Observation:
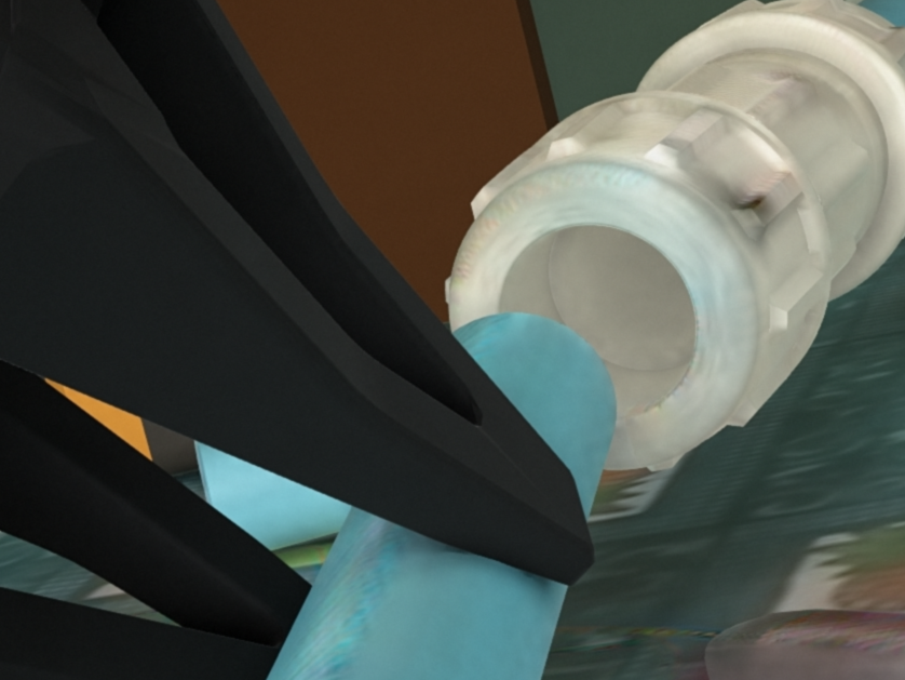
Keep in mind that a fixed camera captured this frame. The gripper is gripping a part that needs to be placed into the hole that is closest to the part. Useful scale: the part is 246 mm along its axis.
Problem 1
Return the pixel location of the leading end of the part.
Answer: (516, 405)

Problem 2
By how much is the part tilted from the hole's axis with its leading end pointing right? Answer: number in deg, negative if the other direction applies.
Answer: -12.2

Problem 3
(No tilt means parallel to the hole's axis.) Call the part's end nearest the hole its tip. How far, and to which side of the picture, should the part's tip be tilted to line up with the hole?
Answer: 12.2° to the right

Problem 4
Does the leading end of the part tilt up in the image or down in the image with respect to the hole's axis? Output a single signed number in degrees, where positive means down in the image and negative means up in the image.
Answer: -0.2

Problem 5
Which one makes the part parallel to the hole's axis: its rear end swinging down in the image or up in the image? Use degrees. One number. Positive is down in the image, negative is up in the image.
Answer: -0.2

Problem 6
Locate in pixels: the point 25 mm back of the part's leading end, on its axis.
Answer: (483, 490)

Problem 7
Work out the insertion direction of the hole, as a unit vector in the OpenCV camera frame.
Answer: [0.34, -0.32, 0.89]

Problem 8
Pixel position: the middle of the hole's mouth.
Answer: (595, 323)

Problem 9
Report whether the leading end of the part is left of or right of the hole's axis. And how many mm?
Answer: 3.2 mm left

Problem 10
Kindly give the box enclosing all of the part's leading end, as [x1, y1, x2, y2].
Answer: [417, 310, 616, 498]

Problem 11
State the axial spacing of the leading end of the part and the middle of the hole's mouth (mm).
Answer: 16.5

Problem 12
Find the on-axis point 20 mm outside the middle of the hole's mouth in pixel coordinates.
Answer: (534, 379)

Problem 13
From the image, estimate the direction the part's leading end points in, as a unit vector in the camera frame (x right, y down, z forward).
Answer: [0.13, -0.34, 0.93]

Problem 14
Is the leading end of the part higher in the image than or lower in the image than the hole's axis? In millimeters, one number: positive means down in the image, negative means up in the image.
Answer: 4.4

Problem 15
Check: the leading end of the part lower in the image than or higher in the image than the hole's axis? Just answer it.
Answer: lower

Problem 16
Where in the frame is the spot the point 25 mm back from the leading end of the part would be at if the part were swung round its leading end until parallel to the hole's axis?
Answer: (430, 485)

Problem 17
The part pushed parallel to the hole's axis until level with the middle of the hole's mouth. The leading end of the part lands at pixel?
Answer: (567, 358)
